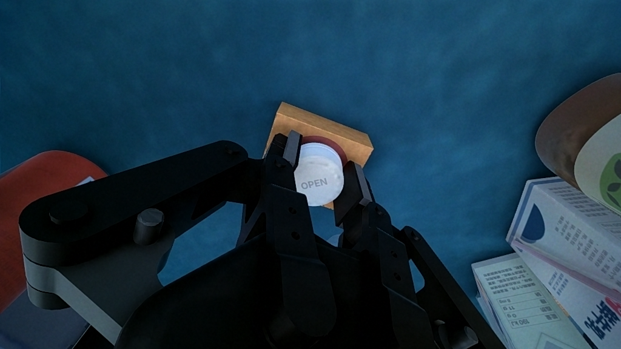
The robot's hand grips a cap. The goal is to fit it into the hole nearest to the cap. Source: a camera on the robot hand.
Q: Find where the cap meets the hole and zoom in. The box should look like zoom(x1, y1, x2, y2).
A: zoom(280, 110, 380, 210)
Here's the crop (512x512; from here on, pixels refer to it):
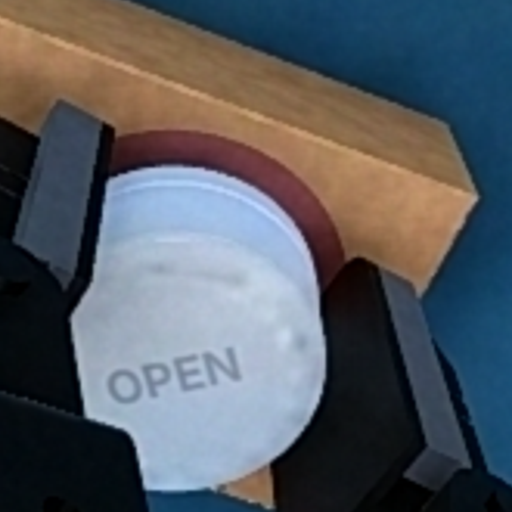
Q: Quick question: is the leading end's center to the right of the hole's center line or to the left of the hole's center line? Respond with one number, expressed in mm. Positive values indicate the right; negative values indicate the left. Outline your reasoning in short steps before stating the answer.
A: Leading end at x=173, y=296, hole at x=171, y=293
Gap along the axis ≈ 6.0 mm
Pushed straight in, it lands at x=174, y=271
Its miss has a component of 1.8 px to the right
Scale that way ≈ 8.22 px/mm
Offset = 1.8 / 8.22 = 0.2 mm
=> 0.2
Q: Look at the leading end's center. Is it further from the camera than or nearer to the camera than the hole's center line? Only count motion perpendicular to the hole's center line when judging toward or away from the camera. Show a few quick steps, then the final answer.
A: Leading end at x=173, y=296, hole at x=171, y=293
Gap along the axis ≈ 6.0 mm
Pushed straight in, it lands at x=174, y=271
Its miss has a component of 22.1 px nearer to the camera
Scale that way ≈ 7.16 px/mm
Offset = 22.1 / 7.16 = 3.1 mm
=> Nearer
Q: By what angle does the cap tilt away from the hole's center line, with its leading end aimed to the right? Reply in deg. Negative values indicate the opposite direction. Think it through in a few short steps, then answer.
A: Leading end at x=173, y=296
10 mm back along its center line: x=173, y=341
If it were straight, that would be at x=171, y=341
The difference has a component of 1.3 px to the right
At about 9.09 px/mm, that's 1.3 / 9.09 = 0.1 mm
Its back end leans asin(0.1 / 10) = 1° that way, so its leading end points to the left
=> -1
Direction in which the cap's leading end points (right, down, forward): [0.02, -0.52, 0.86]
